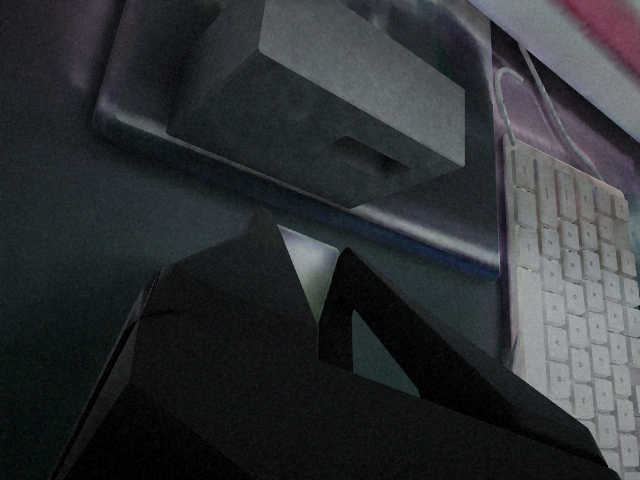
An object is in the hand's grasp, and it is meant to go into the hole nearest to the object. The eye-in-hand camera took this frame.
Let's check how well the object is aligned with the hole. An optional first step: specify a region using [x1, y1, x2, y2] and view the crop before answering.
[80, 10, 440, 370]
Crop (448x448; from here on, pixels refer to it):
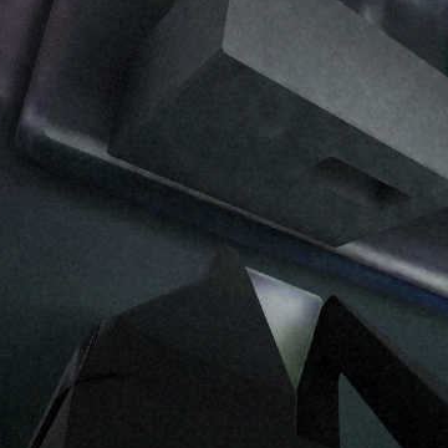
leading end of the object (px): (270, 282)

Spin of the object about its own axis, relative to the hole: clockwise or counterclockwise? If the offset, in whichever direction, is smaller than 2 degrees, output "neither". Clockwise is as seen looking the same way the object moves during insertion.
counterclockwise

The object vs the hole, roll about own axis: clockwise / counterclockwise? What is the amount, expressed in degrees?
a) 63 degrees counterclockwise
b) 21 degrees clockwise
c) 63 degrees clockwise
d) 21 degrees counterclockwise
d
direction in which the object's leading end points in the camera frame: [0.29, -0.89, 0.35]
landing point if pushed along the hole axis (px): (284, 159)
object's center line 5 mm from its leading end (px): (263, 302)

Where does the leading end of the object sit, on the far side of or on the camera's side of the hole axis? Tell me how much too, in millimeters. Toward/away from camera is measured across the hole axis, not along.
camera's side, 10.2 mm

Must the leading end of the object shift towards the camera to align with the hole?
no
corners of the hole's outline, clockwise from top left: (297, 174), (331, 155), (413, 197), (377, 212)
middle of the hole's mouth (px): (356, 186)

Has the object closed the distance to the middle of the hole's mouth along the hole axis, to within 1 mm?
no

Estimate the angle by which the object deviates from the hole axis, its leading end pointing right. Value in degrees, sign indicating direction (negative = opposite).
12

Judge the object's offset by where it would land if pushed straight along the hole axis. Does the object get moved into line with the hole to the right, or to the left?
right

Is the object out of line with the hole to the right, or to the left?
left

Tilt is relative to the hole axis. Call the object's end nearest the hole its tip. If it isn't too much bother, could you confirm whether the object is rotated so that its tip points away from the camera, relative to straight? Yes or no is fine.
Yes

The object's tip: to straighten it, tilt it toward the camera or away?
Toward, by 2°.

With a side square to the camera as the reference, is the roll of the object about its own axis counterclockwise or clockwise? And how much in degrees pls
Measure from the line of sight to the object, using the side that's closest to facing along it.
clockwise, 9 degrees
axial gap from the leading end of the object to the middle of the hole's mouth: 31.5 mm
